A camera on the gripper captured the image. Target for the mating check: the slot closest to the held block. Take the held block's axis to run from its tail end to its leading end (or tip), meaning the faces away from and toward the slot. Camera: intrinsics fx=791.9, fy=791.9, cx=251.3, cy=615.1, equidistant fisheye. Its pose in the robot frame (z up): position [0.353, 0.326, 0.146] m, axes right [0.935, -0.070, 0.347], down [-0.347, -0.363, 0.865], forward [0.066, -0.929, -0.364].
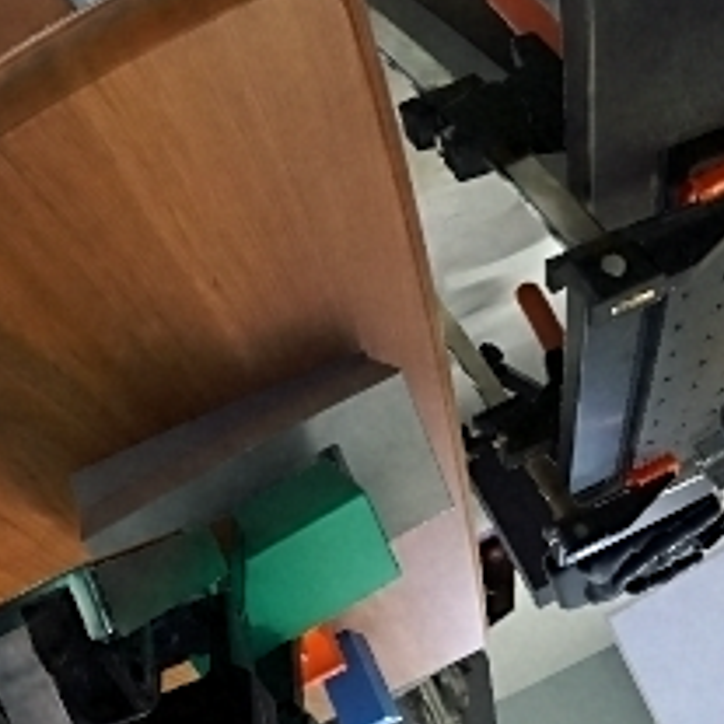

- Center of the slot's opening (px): (264, 536)
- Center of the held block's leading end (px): (255, 548)
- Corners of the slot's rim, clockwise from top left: (145, 545), (337, 442), (375, 528), (194, 626)
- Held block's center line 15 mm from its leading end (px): (270, 570)
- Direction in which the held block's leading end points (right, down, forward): [-0.26, -0.47, 0.85]
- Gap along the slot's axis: 3.5 mm
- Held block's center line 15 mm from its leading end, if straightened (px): (268, 568)
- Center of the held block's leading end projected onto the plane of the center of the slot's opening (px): (253, 544)
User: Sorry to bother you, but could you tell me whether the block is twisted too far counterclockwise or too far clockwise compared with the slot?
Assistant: Counterclockwise
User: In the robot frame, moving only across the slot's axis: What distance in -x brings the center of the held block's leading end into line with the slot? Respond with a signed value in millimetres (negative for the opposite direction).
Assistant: -3.7
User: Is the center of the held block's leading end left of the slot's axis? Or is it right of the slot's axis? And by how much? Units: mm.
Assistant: 3.2 mm left
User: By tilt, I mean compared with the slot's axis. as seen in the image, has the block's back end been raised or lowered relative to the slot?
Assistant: it's been lowered.
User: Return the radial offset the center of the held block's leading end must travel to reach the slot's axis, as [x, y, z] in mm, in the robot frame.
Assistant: [3.7, 0.9, -0.8]
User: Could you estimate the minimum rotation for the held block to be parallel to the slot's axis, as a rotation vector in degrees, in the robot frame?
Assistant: [-4, -1, 1]
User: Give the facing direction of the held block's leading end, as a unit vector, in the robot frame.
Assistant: [-0.02, -0.60, -0.80]
